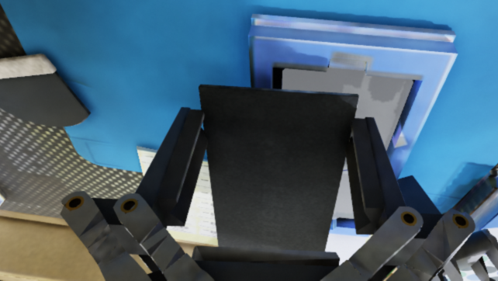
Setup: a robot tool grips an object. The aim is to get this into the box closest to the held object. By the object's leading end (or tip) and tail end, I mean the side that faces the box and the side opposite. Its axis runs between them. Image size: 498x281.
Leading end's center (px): [274, 200]
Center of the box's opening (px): [327, 166]
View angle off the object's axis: 52°
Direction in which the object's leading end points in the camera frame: [0.02, -0.60, 0.80]
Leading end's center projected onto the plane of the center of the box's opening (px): [279, 161]
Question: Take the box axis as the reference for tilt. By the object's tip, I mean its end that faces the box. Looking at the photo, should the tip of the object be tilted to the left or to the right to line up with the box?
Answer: To the right.
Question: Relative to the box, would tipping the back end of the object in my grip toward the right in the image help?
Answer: No
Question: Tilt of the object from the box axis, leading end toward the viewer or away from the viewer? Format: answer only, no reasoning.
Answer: Away
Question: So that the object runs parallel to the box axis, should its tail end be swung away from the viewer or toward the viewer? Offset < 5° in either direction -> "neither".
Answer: Away
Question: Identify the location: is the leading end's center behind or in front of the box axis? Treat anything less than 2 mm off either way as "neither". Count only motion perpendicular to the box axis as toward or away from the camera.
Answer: neither
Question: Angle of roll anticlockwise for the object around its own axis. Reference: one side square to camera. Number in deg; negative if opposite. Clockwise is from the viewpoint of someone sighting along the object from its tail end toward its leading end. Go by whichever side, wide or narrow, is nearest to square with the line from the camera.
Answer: 1
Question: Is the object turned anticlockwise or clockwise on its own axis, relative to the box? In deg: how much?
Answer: Clockwise, 1°
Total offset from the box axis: 34.1 mm
